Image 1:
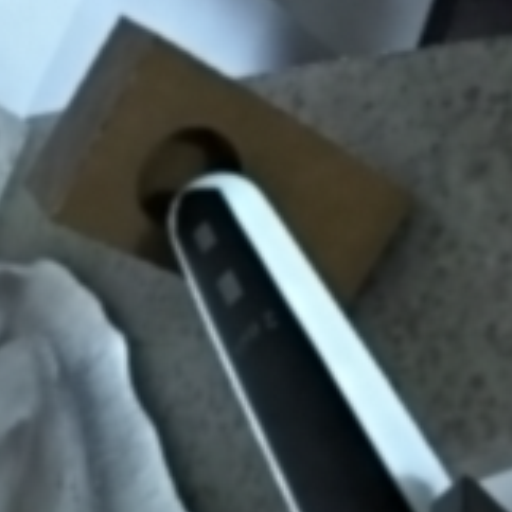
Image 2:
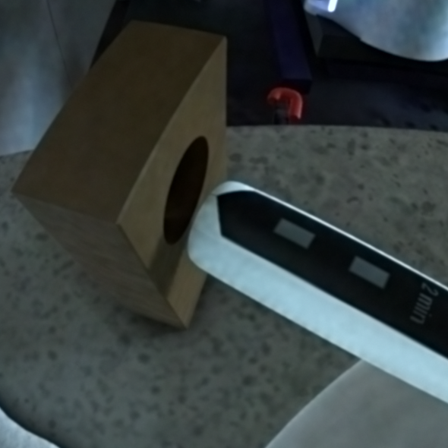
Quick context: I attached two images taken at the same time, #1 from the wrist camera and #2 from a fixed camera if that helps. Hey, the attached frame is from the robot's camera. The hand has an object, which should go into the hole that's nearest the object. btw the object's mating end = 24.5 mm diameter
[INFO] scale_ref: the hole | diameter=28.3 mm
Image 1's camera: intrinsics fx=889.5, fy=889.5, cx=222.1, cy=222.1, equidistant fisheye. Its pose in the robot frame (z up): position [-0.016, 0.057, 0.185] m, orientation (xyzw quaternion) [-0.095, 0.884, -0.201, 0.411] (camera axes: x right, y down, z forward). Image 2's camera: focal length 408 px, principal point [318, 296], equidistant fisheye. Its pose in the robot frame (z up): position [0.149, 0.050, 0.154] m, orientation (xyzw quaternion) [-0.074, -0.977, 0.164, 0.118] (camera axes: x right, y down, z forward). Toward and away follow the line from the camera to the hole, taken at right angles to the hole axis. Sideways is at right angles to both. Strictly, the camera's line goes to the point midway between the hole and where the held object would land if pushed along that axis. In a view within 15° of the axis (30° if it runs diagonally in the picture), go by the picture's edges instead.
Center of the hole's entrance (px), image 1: [190, 181]
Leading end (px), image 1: [214, 213]
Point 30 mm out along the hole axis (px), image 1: [247, 230]
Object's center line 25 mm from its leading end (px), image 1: [246, 271]
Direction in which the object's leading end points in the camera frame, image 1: [-0.28, -0.52, 0.81]
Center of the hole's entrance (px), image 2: [187, 191]
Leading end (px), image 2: [211, 220]
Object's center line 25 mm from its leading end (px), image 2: [298, 264]
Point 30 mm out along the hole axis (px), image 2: [303, 227]
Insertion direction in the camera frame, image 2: [-0.95, -0.30, -0.10]
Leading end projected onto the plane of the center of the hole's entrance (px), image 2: [185, 212]
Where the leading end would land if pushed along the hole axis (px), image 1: [202, 201]

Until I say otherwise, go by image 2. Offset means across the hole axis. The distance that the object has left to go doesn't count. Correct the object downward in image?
No

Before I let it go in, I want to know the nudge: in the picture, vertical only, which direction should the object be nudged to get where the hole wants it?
Up

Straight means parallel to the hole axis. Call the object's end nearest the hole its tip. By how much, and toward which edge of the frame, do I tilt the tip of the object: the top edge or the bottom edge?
8.5° toward the bottom edge

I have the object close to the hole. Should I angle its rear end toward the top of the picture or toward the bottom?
Top

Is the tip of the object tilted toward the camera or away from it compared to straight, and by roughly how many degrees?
Away from the camera, 8.5°

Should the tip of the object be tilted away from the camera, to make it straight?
No

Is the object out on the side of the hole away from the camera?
Yes

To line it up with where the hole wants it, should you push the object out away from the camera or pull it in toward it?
Pull in
